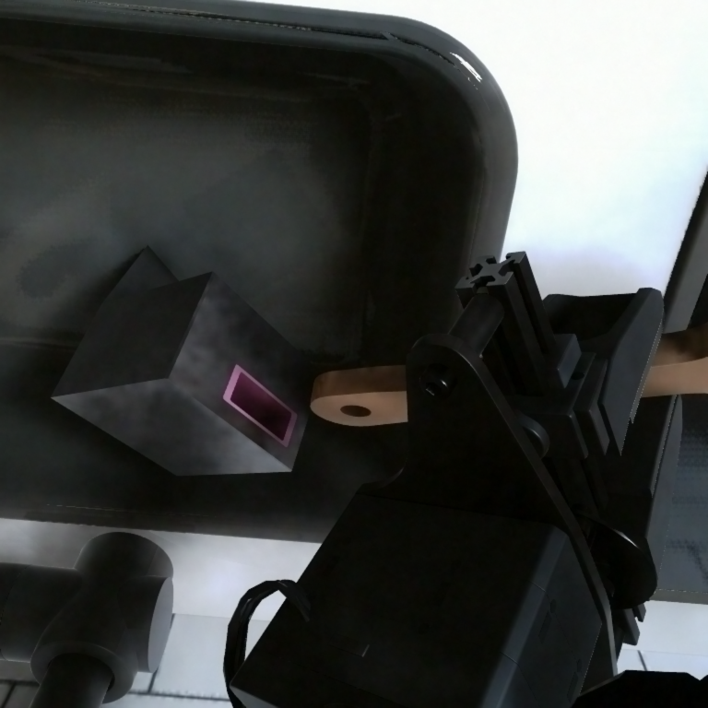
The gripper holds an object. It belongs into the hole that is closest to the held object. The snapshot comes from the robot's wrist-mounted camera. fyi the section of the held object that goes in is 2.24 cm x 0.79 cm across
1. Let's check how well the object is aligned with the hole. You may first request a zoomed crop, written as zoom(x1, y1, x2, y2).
zoom(170, 270, 430, 530)
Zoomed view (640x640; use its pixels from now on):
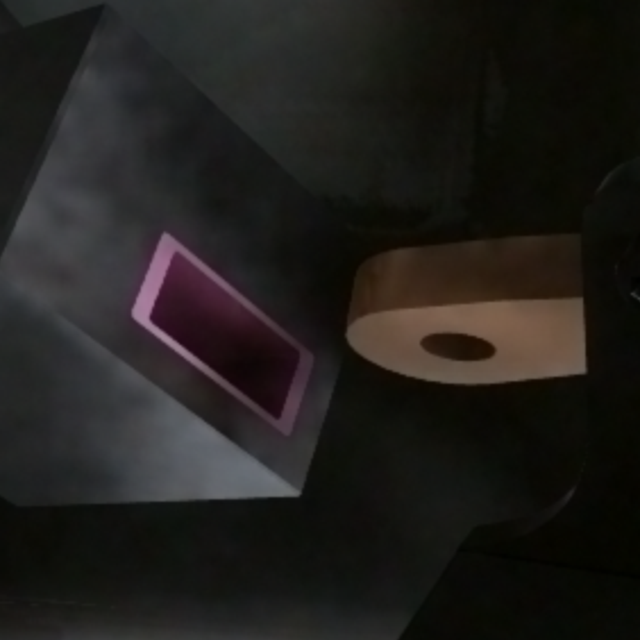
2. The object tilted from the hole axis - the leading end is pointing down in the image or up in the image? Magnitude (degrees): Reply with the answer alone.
0 deg
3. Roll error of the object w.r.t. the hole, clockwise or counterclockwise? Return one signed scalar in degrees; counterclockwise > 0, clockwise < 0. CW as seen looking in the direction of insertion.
8
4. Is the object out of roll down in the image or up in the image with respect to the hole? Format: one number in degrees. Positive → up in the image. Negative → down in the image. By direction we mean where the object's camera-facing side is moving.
-8
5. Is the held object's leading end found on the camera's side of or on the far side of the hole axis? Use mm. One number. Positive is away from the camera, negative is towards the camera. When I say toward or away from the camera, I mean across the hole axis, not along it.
13.8
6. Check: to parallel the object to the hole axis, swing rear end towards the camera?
Yes
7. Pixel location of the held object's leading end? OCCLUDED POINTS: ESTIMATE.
(367, 327)
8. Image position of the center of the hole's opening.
(228, 337)
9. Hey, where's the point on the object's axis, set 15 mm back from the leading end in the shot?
(473, 315)
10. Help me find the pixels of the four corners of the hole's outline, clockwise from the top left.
(175, 249), (301, 353), (279, 421), (147, 319)
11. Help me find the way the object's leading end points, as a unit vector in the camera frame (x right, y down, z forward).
[-0.84, 0.13, 0.52]
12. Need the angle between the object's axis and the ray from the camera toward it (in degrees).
55
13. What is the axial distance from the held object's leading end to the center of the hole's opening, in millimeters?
9.7
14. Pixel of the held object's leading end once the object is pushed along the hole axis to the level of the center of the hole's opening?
(306, 334)
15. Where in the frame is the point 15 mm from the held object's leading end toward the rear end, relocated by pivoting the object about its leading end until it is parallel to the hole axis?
(468, 315)
